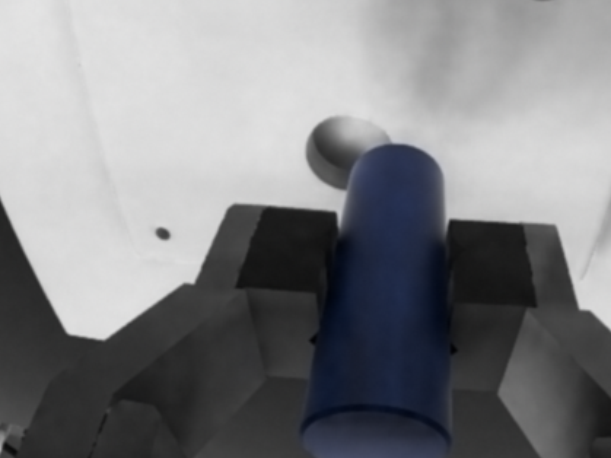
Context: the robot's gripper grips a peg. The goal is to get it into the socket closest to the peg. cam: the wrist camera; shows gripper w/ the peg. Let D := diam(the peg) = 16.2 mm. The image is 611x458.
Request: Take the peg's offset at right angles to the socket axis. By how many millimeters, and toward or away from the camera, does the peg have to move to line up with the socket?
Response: 4 mm away from the camera.

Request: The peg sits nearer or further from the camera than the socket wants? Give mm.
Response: Nearer, 4 mm.

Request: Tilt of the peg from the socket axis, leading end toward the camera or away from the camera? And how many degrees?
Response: 0°

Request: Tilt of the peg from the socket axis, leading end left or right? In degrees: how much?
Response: right, 1°
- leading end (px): (397, 183)
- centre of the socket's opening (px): (349, 154)
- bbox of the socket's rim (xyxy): [305, 115, 393, 190]
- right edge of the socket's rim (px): (393, 160)
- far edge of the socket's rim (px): (345, 190)
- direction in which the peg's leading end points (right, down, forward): [0.05, -0.62, 0.78]
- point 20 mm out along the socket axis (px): (336, 218)
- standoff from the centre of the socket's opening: 13 mm
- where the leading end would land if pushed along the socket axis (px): (399, 145)
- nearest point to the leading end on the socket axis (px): (341, 192)
